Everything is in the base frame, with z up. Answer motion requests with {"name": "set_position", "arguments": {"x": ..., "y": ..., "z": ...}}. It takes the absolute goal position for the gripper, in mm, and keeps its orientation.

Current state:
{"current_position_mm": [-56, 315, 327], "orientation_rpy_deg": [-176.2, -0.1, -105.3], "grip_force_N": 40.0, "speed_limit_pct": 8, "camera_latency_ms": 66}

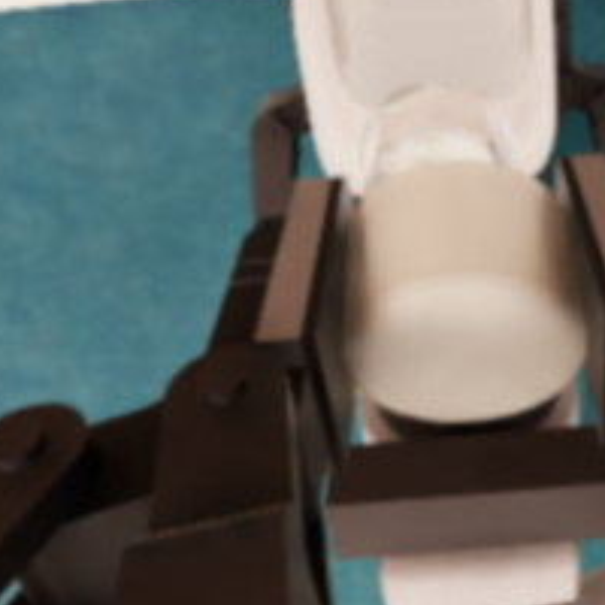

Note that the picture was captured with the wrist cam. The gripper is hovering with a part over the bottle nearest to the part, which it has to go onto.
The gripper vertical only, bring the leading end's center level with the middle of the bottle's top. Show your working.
Now at [-56, 315, 327]
Move by [0, 0, -19]
x: -56 + 0 = -56
y: 315 + 0 = 315
z: 327 - 19 = 308
Final answer: {"name": "set_position", "arguments": {"x": -56, "y": 315, "z": 308}}

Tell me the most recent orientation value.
[-176.2, -0.1, -105.3]

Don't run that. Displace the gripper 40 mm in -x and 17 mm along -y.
{"name": "set_position", "arguments": {"x": -96, "y": 298, "z": 327}}
